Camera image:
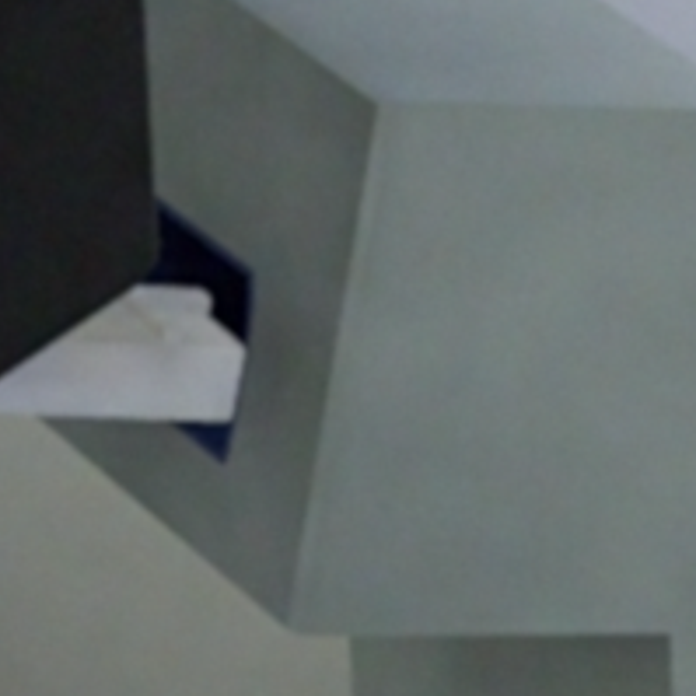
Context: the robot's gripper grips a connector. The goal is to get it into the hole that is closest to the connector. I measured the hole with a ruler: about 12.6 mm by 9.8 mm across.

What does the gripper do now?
Move the connector 9.2 mm away from the camera. Then push it straight in.
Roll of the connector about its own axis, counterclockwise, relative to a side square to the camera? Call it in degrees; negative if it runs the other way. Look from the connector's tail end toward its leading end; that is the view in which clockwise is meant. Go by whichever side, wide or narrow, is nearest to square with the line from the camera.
-18.9
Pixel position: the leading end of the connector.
(222, 355)
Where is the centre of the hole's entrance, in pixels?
(189, 329)
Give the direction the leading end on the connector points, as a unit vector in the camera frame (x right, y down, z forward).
[0.85, 0.06, 0.53]
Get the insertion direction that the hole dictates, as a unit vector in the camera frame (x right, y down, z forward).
[0.84, 0.04, 0.54]
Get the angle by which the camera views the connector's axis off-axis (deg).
64.7°
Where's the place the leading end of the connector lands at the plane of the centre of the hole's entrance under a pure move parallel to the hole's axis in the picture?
(266, 356)
